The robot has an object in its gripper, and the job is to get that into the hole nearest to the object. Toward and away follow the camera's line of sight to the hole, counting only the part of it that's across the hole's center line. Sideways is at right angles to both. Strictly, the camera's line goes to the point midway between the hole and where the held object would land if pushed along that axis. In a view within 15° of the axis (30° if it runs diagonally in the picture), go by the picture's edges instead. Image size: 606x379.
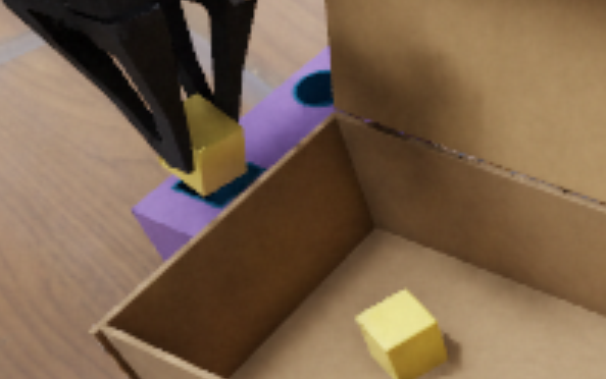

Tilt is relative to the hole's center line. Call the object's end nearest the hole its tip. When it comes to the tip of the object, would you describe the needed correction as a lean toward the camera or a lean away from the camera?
Toward

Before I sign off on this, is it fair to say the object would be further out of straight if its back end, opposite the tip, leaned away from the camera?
No

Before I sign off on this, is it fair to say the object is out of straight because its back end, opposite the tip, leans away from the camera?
No

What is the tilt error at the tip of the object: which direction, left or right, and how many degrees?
Left, 16°

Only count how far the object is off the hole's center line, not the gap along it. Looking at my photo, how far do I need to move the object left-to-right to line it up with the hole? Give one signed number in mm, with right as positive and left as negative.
+4 mm

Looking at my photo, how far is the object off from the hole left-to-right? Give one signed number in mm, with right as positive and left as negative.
-4 mm
